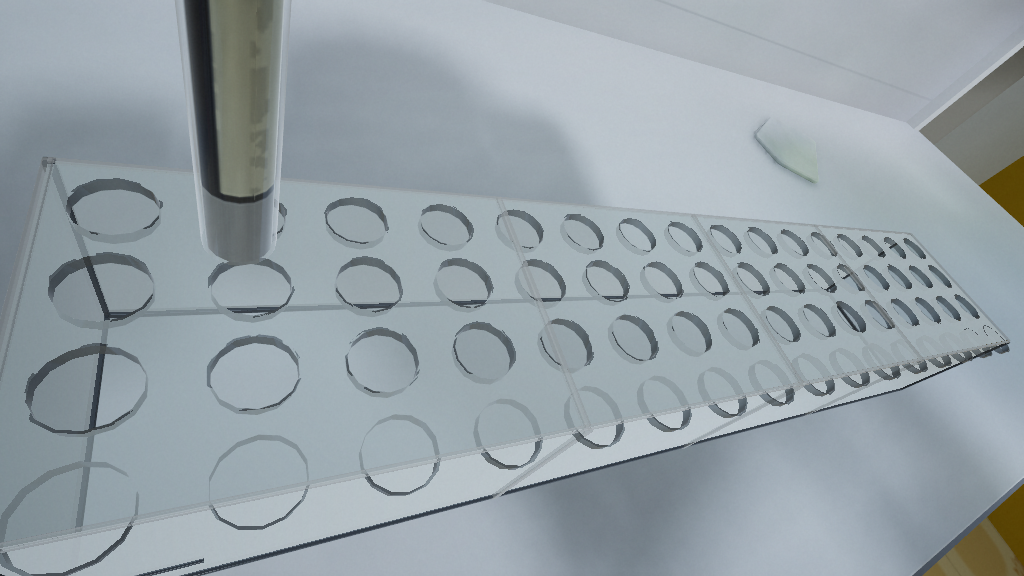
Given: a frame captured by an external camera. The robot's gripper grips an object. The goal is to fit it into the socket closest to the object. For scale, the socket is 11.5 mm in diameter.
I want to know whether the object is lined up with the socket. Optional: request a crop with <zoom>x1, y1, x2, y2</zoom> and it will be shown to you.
<zoom>90, 20, 480, 410</zoom>
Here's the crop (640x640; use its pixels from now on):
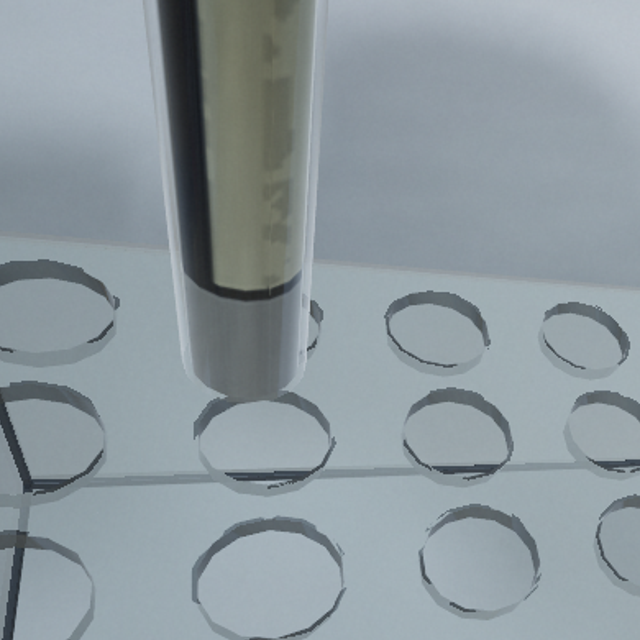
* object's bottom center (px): [246, 361]
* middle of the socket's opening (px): [266, 435]
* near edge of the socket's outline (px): [267, 485]
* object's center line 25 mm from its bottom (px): [241, 115]
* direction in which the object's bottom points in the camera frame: [-0.39, 0.58, 0.72]
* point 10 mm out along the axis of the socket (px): [266, 370]
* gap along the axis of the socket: 10.6 mm
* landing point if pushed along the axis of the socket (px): [248, 430]
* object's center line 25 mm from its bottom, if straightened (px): [239, 116]
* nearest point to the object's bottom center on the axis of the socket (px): [266, 366]
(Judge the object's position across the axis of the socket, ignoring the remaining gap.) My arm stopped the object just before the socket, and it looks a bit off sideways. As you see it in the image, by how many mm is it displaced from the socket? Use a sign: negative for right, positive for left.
+1.6 mm
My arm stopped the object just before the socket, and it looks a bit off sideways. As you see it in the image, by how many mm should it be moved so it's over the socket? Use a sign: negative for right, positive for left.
-1.6 mm
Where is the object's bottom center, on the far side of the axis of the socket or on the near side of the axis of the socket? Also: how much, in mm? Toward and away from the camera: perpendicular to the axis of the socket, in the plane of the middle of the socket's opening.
far side, 0.6 mm
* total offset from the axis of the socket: 1.7 mm
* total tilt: 0.6°
